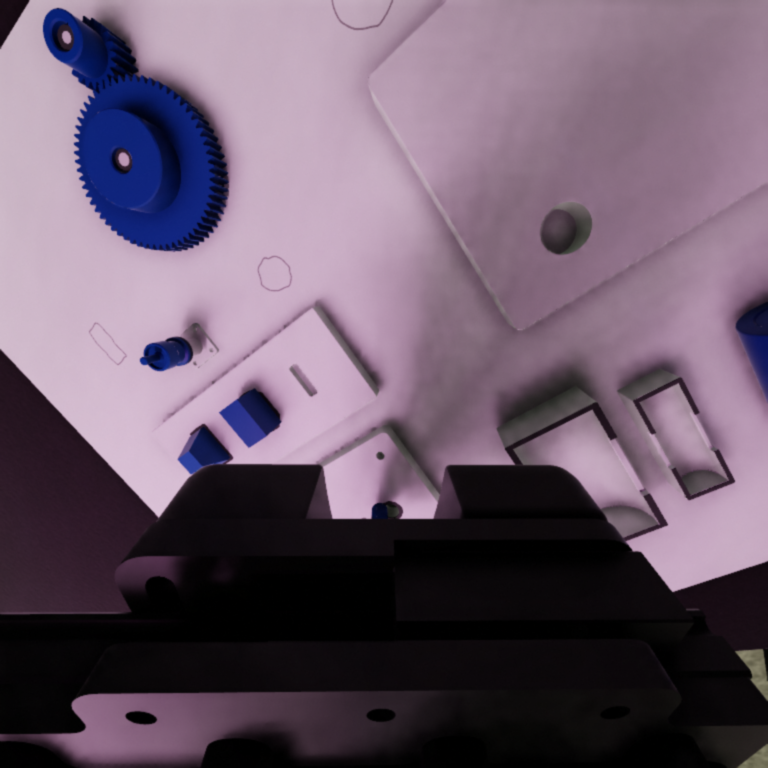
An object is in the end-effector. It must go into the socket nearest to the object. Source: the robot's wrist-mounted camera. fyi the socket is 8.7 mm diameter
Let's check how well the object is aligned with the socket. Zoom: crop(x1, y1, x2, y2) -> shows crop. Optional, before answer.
crop(330, 440, 430, 540)
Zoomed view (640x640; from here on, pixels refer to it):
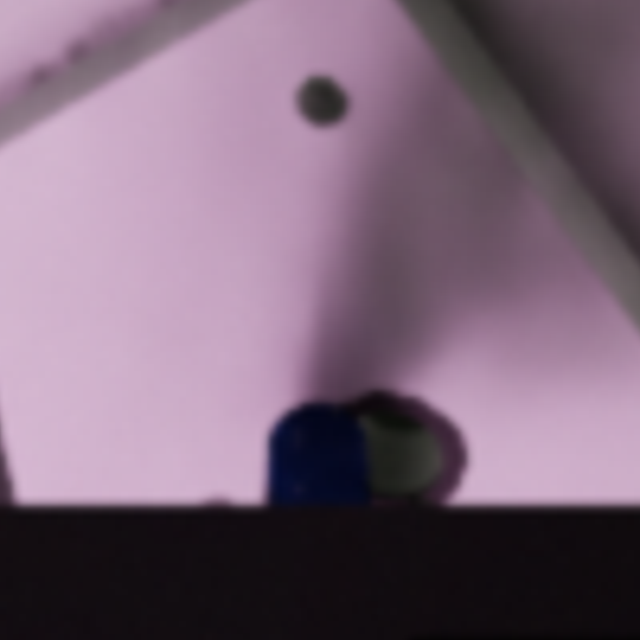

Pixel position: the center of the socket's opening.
(389, 456)

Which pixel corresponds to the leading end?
(317, 446)

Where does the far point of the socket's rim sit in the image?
(380, 500)

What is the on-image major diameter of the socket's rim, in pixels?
108 px

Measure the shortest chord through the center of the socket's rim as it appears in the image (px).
89 px

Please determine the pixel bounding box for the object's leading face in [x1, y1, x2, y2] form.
[266, 398, 367, 494]

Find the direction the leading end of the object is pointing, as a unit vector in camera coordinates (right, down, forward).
[-0.02, -0.12, 0.99]

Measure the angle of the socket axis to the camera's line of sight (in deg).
39°

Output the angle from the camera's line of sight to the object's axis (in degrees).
28°

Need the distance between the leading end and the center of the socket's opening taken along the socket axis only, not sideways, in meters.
0.0040 m

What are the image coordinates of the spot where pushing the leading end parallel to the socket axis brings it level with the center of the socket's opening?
(324, 414)

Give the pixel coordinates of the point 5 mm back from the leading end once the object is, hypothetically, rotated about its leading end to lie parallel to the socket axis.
(307, 489)

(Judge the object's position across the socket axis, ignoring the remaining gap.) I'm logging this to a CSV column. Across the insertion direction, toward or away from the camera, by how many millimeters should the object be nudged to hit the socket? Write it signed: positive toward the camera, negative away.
-2.6

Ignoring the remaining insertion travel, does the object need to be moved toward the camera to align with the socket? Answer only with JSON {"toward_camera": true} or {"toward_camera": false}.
{"toward_camera": false}

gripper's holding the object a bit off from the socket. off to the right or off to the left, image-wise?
to the left

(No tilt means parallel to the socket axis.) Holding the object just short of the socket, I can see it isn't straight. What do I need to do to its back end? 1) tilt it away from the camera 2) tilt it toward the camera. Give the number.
1

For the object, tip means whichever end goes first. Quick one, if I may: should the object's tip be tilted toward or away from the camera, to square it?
Toward
